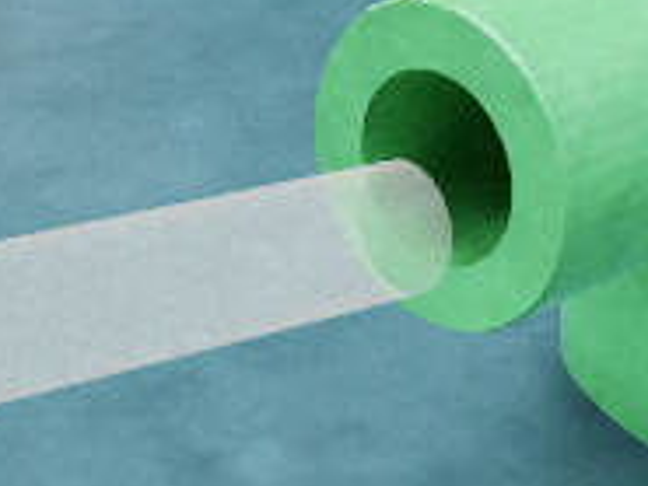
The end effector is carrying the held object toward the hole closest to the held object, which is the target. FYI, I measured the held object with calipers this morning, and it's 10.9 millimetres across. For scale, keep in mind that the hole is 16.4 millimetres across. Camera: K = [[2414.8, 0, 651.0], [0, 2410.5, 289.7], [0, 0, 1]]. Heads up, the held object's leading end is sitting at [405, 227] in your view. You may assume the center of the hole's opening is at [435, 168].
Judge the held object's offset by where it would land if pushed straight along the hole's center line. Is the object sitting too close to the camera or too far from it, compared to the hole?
Too far
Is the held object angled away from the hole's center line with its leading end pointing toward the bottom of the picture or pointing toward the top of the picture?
down
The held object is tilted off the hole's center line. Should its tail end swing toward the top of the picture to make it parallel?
no
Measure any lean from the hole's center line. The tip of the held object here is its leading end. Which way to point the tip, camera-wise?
Away from the camera.
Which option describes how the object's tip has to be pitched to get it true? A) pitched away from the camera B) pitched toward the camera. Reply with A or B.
A
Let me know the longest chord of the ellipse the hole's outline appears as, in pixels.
207
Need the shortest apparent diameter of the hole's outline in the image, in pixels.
141
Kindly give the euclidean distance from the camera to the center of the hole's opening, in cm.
19.4 cm
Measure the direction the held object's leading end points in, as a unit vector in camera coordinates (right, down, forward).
[0.68, -0.19, 0.71]
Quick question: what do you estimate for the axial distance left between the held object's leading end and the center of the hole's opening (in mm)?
3.0
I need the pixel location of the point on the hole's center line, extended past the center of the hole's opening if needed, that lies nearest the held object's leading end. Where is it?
[409, 178]
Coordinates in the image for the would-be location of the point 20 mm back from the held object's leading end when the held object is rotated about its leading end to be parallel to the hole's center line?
[217, 300]
